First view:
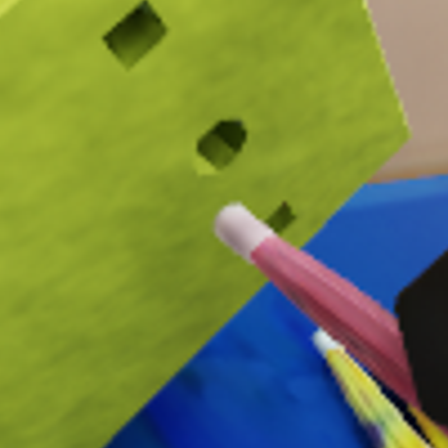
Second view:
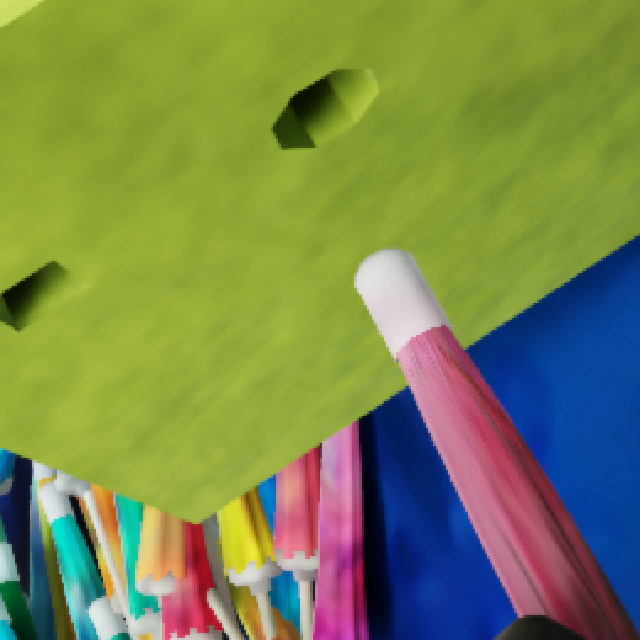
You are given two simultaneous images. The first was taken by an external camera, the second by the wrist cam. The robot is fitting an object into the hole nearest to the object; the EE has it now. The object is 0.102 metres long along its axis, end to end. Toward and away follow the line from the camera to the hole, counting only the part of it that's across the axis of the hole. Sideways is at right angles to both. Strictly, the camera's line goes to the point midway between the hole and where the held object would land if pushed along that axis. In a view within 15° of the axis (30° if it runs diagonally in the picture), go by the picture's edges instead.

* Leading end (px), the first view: [223, 216]
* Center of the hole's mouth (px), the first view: [219, 147]
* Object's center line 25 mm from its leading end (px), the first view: [358, 325]
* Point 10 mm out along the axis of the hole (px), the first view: [267, 188]
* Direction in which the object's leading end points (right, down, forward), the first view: [-0.75, -0.55, 0.38]
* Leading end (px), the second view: [377, 259]
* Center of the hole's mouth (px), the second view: [326, 109]
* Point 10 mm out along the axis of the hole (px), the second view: [390, 206]
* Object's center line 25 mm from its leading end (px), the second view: [530, 539]
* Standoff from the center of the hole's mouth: 10 mm
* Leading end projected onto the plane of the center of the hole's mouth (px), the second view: [317, 164]
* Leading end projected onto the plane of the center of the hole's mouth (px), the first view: [174, 172]
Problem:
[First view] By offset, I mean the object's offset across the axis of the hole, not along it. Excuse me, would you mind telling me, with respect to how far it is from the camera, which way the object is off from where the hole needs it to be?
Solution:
Too near the camera
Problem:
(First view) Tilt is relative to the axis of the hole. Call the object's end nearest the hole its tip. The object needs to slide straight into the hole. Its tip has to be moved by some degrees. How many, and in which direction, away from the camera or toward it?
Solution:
3 degrees, toward the camera.
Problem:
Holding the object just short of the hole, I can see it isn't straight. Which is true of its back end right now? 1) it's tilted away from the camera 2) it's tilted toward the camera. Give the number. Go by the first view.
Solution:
2
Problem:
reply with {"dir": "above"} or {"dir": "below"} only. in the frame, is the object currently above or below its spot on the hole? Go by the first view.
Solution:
{"dir": "below"}
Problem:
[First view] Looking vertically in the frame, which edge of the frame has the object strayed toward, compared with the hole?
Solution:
The bottom edge
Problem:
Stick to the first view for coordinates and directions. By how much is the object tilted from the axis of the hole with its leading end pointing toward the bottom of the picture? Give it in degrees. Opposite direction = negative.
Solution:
3
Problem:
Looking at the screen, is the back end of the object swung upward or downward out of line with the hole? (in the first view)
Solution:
upward
